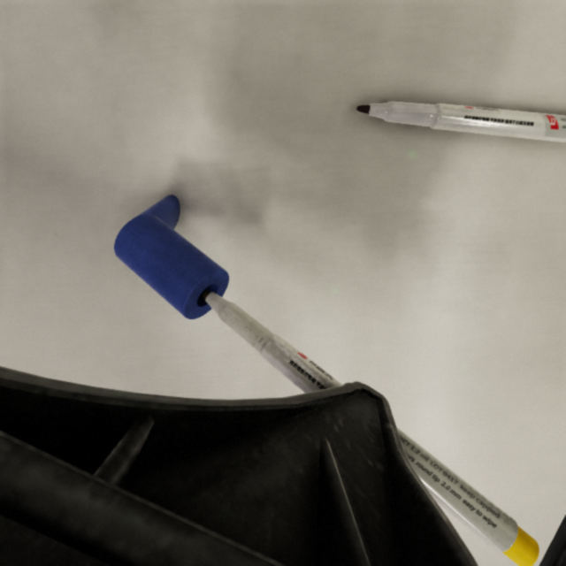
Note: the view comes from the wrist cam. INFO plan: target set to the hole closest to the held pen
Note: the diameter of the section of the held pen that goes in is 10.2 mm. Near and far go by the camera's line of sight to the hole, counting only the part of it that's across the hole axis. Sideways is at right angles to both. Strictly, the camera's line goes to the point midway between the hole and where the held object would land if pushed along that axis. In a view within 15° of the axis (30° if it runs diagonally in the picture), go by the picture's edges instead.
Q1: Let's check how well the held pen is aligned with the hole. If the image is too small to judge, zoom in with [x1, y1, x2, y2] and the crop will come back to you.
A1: [170, 240, 300, 370]
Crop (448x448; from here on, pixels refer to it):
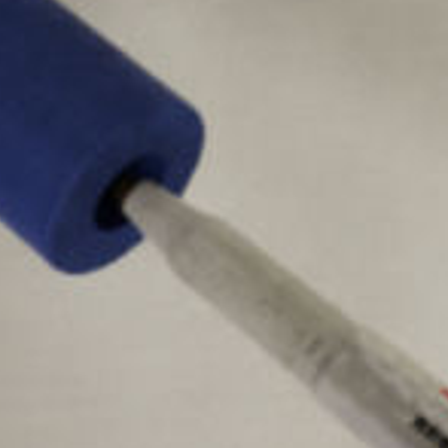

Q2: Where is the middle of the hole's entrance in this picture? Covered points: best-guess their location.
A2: (131, 191)

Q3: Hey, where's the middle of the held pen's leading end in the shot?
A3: (119, 182)

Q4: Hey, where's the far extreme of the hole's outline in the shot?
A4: (147, 205)

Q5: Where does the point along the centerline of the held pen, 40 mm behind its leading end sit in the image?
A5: (404, 412)

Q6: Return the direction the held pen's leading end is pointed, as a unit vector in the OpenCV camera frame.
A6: [-0.78, -0.58, 0.22]

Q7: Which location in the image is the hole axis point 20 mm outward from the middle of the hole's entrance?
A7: (258, 297)

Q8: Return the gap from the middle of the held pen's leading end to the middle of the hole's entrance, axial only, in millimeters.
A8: 1.0 mm

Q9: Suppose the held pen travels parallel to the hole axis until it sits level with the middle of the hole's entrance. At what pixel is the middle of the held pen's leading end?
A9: (113, 178)

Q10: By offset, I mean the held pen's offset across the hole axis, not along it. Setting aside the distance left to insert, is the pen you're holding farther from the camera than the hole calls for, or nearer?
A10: Nearer

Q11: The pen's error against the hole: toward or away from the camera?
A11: Toward

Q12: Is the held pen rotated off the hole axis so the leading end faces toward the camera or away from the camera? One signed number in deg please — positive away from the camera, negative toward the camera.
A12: -5

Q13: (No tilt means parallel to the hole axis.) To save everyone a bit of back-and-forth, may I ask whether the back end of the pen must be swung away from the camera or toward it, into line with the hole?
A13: Toward
